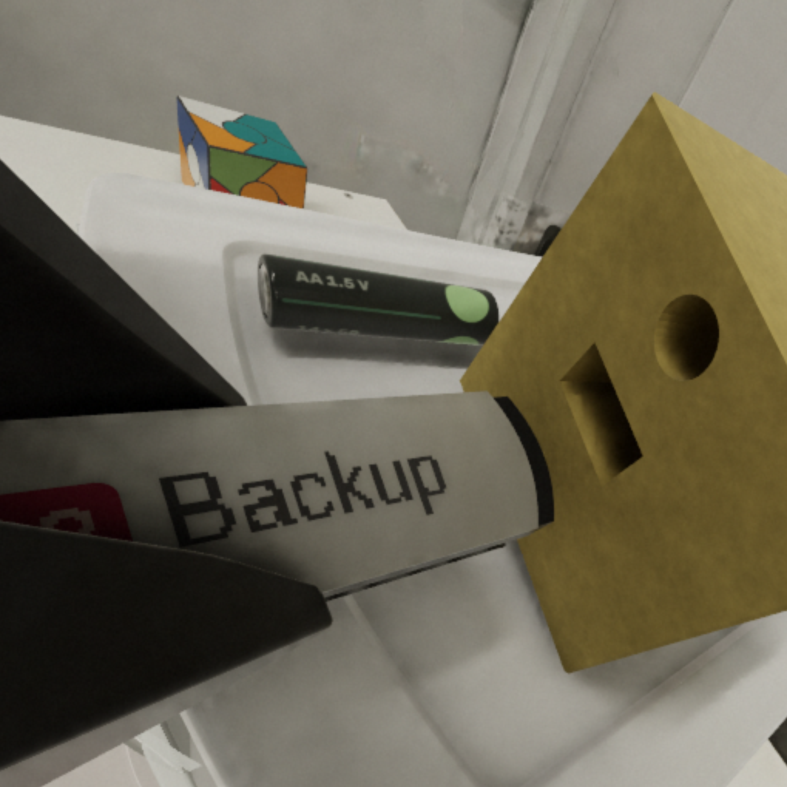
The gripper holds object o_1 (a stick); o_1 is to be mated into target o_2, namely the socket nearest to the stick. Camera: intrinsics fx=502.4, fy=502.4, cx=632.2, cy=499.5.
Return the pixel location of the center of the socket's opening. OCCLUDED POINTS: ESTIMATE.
(598, 416)

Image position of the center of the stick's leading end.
(530, 465)

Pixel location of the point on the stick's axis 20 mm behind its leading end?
(384, 494)

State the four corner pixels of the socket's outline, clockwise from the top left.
(594, 342), (643, 456), (601, 486), (559, 380)

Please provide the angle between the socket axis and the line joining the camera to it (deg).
48

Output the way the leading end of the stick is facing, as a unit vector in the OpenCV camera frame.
[0.69, -0.21, 0.69]

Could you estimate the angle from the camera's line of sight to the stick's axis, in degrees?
56

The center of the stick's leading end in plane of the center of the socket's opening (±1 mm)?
no

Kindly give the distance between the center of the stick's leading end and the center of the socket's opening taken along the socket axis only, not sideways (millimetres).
13.7

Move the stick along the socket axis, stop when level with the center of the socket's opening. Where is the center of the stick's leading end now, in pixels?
(602, 457)

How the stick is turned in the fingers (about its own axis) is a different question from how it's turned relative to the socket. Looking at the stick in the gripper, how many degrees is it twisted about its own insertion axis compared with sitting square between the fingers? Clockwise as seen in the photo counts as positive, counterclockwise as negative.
14°

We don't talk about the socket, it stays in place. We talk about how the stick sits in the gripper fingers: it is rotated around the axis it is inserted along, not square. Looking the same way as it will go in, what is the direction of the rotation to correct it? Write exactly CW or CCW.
CCW

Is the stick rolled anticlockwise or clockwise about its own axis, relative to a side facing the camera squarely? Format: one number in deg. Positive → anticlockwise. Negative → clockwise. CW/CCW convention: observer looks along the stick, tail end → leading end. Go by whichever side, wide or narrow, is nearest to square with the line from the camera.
15

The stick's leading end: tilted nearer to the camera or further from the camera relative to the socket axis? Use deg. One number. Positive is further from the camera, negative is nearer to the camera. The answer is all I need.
0

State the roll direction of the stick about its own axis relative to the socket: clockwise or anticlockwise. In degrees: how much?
5° clockwise

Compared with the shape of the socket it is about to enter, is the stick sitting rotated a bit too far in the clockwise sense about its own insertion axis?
Yes

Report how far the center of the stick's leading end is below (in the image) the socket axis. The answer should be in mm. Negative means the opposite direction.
6.5

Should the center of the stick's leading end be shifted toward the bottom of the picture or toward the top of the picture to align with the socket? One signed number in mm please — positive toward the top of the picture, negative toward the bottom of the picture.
6.5
